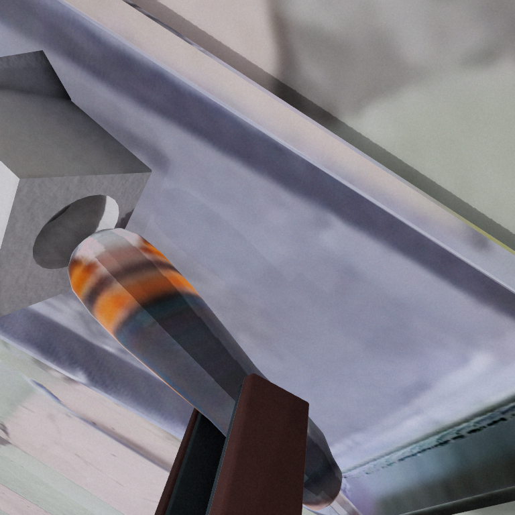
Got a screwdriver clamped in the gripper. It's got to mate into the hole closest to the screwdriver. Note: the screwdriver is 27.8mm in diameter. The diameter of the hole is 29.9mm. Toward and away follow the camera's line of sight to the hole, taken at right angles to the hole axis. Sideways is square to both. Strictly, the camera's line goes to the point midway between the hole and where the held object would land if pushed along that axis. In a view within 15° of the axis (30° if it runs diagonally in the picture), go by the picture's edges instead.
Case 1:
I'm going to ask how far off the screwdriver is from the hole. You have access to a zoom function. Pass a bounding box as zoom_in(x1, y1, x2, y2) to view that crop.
zoom_in(0, 100, 310, 410)
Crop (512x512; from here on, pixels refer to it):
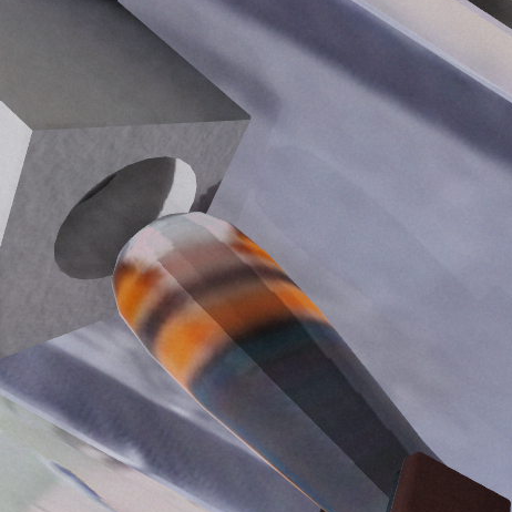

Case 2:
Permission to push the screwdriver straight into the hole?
Not yet. Swing the screwdriver's rear end 2.6° up in the image and 11.0° towards the camera, pivoting on its leading end. Then slide it straight in.
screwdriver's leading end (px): (146,234)
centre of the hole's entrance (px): (131,220)
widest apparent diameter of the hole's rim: 167 px
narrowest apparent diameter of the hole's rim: 88 px
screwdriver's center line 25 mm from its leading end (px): (237,329)
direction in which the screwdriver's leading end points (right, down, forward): [-0.69, -0.72, -0.01]
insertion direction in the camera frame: [-0.75, -0.64, 0.16]
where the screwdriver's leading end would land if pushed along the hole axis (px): (131,220)
